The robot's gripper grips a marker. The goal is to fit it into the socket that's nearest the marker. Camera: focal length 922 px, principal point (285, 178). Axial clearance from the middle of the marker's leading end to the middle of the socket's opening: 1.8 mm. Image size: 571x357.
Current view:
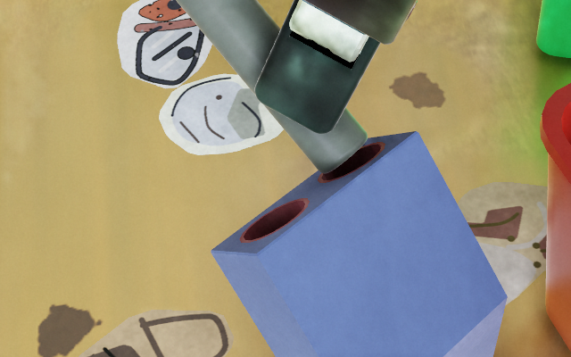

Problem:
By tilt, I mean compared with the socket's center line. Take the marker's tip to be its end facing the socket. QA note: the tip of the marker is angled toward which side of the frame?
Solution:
Right
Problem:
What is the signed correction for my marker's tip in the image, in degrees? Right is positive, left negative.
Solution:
-10°
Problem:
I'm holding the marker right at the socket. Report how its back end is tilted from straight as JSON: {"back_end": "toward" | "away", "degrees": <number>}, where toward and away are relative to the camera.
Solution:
{"back_end": "away", "degrees": 8}
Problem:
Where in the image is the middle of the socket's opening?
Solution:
(351, 162)
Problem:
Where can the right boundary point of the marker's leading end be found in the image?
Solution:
(370, 137)
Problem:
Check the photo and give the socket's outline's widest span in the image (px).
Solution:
68 px
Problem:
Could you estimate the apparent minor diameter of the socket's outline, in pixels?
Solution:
16 px
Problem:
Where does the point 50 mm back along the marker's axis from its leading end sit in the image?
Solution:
(221, 6)
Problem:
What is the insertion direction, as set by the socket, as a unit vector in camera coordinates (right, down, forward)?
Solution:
[0.49, 0.84, 0.22]
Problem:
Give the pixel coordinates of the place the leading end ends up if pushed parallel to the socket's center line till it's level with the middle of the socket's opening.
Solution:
(350, 162)
